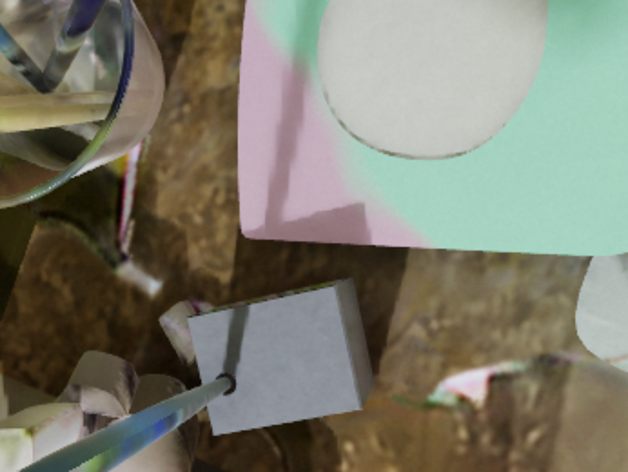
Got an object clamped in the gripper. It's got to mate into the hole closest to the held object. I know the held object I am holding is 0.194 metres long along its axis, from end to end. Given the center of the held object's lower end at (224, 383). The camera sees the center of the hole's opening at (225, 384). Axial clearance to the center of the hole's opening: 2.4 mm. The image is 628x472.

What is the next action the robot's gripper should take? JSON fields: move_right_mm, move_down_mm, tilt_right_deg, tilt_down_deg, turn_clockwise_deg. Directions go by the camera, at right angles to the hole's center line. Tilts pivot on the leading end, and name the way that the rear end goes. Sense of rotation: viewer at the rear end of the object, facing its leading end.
{"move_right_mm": -0.4, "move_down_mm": 0.5, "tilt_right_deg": 0, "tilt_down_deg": 1, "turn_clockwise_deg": 0}
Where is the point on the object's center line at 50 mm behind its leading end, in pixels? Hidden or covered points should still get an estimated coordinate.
(173, 414)
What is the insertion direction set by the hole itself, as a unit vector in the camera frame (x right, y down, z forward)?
[0.28, -0.15, 0.95]
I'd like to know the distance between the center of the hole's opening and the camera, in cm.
24.8 cm
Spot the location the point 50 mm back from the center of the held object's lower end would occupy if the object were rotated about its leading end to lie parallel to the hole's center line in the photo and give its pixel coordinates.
(173, 418)
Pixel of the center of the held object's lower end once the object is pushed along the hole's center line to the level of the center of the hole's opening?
(226, 382)
